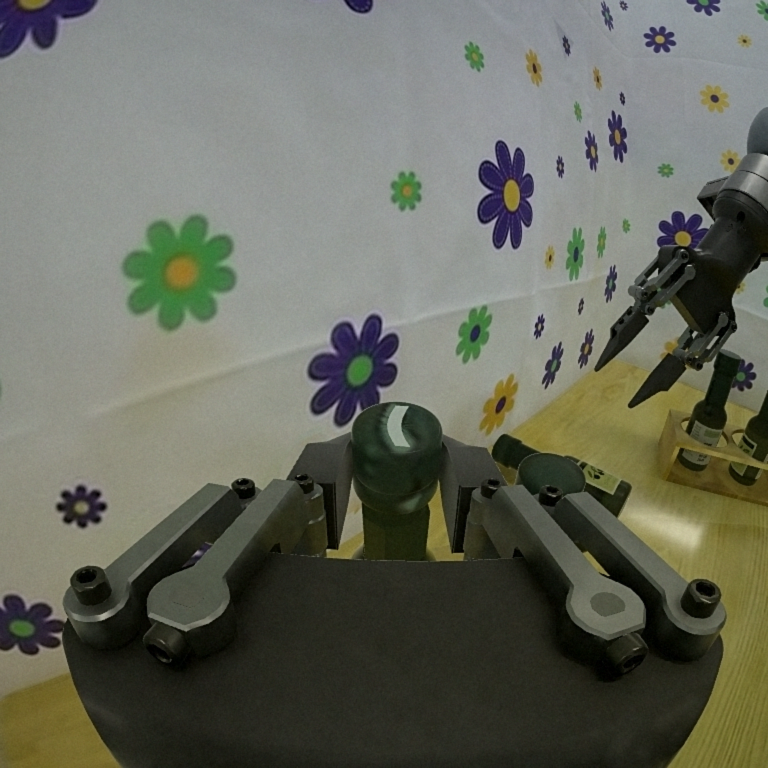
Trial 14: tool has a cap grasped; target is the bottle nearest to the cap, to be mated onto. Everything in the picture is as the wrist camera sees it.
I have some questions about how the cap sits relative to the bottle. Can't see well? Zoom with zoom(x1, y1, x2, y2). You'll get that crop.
zoom(320, 370, 490, 540)
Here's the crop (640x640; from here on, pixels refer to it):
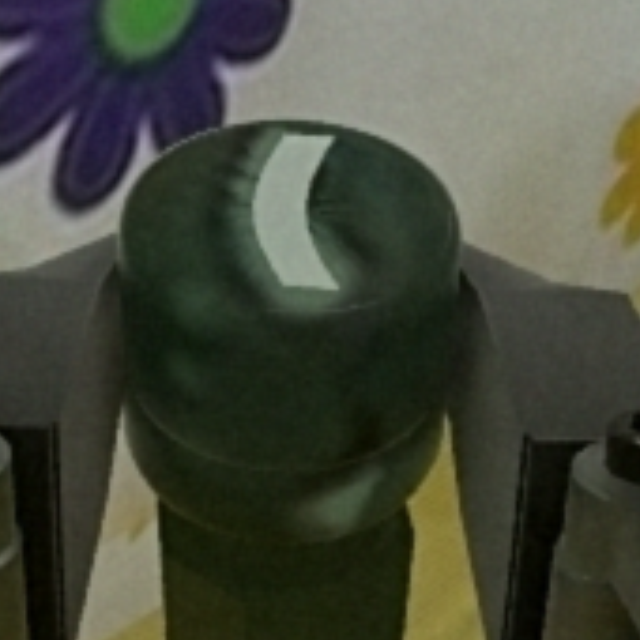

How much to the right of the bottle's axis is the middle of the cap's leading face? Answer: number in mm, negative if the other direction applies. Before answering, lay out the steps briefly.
Lower end at (283, 433), bottle at (282, 508)
Gap along the axis ≈ 4.4 mm
Pushed straight on, it lands at (282, 465)
Its miss has a component of 1.1 px to the left
Scale that way ≈ 9.99 px/mm
Offset = 1.1 / 9.99 = 0.1 mm
So: -0.1

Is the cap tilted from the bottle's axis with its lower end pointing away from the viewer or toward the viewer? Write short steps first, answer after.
Lower end at (283, 433)
20 mm back along its center line: (288, 281)
If it were straight, that would be at (286, 269)
The difference has a component of 10.9 px toward the viewer
At about 6.16 px/mm, that's 10.9 / 6.16 = 1.8 mm
Its top leans asin(1.8 / 20) = 5° that way, so its lower end points away from the viewer
So: Away

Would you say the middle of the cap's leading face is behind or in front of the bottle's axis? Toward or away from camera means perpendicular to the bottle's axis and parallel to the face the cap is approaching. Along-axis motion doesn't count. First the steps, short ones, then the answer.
Lower end at (283, 433), bottle at (282, 508)
Gap along the axis ≈ 4.4 mm
Pushed straight on, it lands at (282, 465)
Its miss has a component of 42.2 px away from the viewer
Scale that way ≈ 6.71 px/mm
Offset = 42.2 / 6.71 = 6.3 mm
So: Behind
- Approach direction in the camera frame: [0.00, 0.90, 0.44]
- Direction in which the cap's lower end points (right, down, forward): [-0.01, 0.86, 0.51]
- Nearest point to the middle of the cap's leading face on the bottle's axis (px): (283, 475)
